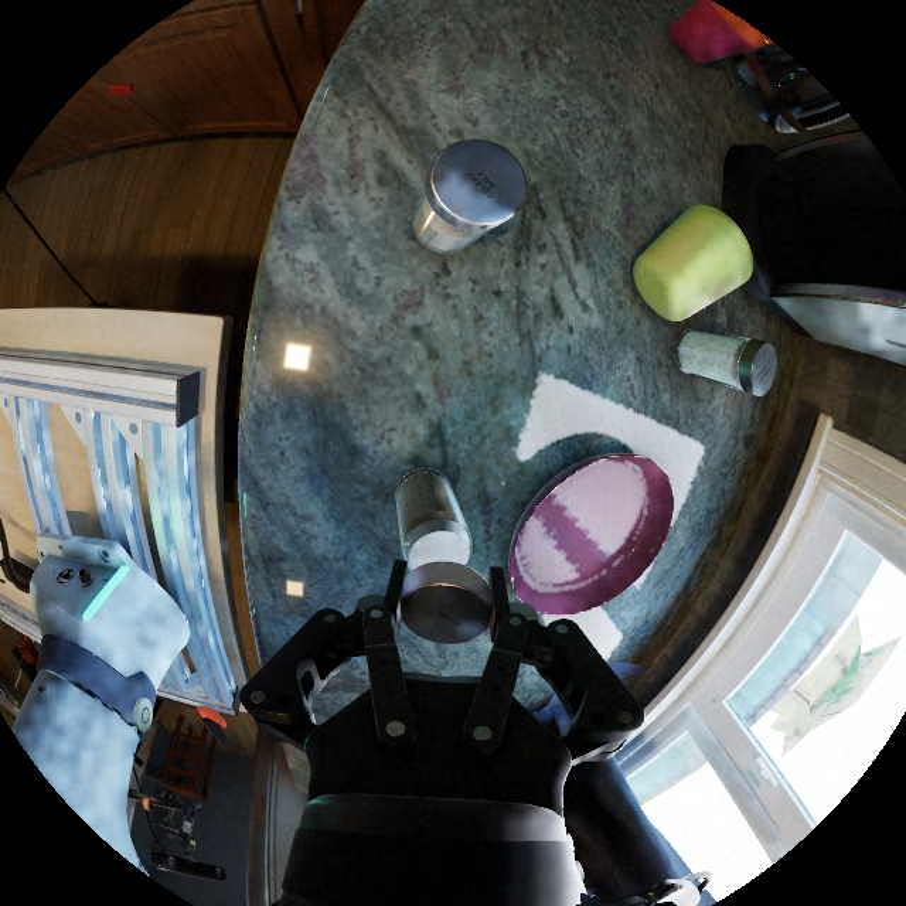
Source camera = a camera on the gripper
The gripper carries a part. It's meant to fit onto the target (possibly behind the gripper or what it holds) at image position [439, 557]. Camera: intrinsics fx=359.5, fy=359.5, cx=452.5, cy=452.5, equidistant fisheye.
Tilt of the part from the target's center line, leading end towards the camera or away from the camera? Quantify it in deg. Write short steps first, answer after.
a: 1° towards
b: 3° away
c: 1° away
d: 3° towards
Leading end at (446,594)
10 mm back along its center line: (444,609)
If it were straight, that would be at (450,609)
The difference has a component of 0.8 px towards the camera
At about 1.37 px/mm, that's 0.8 / 1.37 = 0.6 mm
Its tail end leans asin(0.6 / 10) = 3° that way, so its leading end points away from the camera
Final answer: b
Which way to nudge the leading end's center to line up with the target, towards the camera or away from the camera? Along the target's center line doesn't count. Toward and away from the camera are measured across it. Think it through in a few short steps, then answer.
Leading end at (446,594), target at (439,557)
Gap along the axis ≈ 37.9 mm
Pushed straight on, it lands at (434,550)
Its miss has a component of 8.5 px towards the camera
Scale that way ≈ 1.31 px/mm
Offset = 8.5 / 1.31 = 6.5 mm
Final answer: Away
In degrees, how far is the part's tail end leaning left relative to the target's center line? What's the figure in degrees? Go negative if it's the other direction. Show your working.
Leading end at (446,594)
10 mm back along its center line: (444,609)
If it were straight, that would be at (450,609)
The difference has a component of 5.4 px left
At about 2.1 px/mm, that's 5.4 / 2.1 = 2.6 mm
Its tail end leans asin(2.6 / 10) = 15° that way, so its leading end points right
Final answer: 15
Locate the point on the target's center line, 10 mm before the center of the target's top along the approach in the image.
(442,568)
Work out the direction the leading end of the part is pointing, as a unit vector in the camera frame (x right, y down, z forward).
[0.07, -0.36, 0.93]
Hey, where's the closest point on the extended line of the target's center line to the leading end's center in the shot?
(452,602)
